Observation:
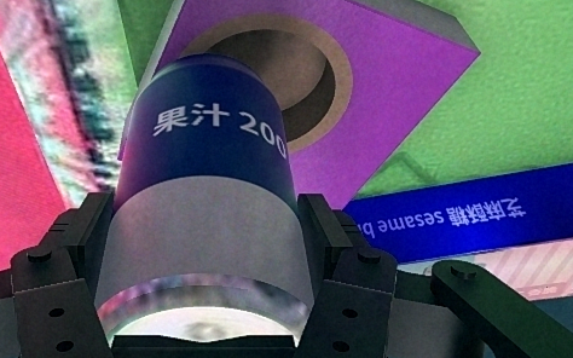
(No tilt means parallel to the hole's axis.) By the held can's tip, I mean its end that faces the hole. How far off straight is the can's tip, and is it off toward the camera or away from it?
2°, away from the camera

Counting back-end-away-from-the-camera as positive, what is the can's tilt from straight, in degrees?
-2 degrees

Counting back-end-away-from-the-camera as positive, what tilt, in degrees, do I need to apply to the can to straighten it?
2 degrees

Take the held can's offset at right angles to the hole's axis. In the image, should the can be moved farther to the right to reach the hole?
Yes
